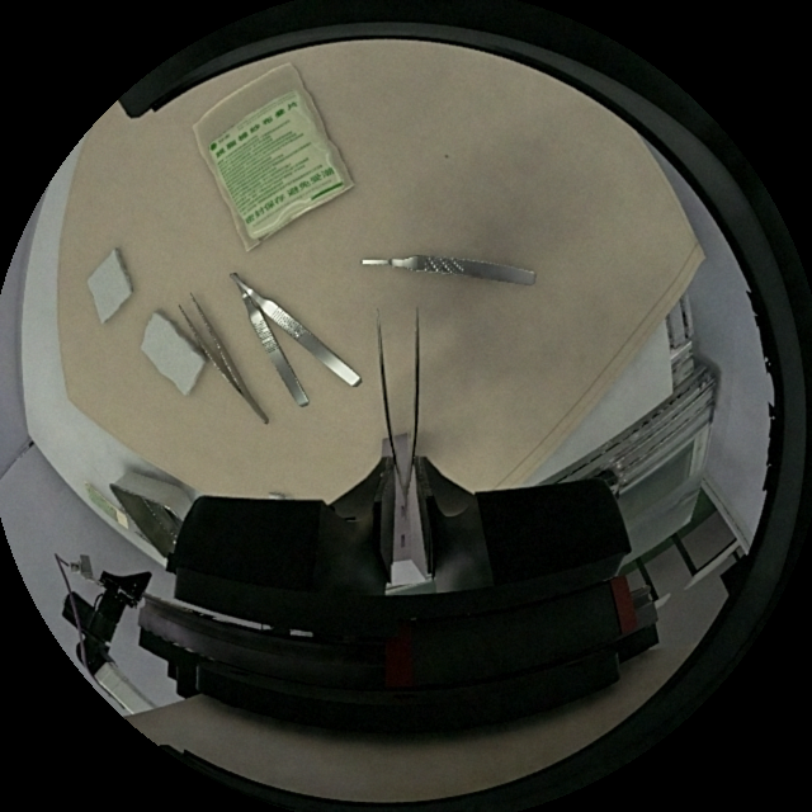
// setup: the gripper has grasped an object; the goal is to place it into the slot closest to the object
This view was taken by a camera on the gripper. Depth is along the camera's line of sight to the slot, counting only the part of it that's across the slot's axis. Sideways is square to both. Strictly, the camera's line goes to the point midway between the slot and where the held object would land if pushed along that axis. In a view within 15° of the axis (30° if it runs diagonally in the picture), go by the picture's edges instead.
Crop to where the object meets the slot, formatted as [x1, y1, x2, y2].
[320, 450, 450, 580]
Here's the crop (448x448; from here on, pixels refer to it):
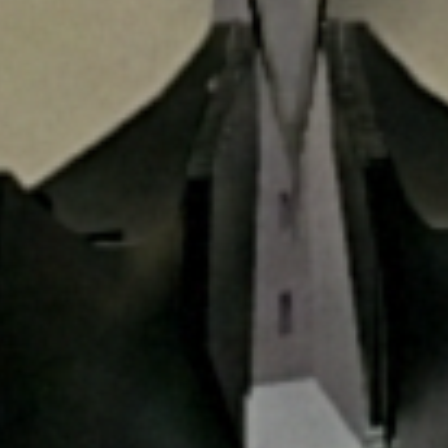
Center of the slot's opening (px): (284, 211)
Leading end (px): (296, 232)
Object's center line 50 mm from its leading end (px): (289, 83)
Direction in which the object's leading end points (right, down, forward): [0.02, 0.75, 0.67]
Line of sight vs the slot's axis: 40.0°
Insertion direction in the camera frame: [0.30, 0.80, 0.52]
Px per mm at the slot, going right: 5.1
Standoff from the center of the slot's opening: 1.4 mm
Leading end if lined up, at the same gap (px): (281, 207)
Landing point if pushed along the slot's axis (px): (299, 236)
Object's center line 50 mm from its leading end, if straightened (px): (202, 53)

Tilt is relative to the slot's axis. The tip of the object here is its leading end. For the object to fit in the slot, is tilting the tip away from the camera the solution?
No

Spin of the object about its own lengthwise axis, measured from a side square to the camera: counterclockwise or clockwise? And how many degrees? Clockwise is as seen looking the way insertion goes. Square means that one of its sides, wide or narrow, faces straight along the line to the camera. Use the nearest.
Hard to tell from this view: probably between 12.0° clockwise and 17.0° counterclockwise. I'd look again from closer, or from another side.

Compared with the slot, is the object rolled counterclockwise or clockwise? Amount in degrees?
Hard to tell from this view: somewhere between 18.0° clockwise and 11.0° counterclockwise. A closer look or another angle would help.

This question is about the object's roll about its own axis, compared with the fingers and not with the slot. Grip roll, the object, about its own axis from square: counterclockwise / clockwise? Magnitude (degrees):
Hard to tell from this view: probably between 22.0° clockwise and 7.0° counterclockwise. I'd look again from closer, or from another side.

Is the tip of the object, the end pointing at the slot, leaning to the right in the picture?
No

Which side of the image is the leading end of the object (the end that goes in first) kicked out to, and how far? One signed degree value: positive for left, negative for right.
10.9°

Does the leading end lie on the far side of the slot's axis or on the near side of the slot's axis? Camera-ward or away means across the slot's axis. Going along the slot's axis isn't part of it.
Near side

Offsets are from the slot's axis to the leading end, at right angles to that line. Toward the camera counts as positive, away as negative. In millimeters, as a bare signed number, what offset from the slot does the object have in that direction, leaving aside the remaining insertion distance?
7.4
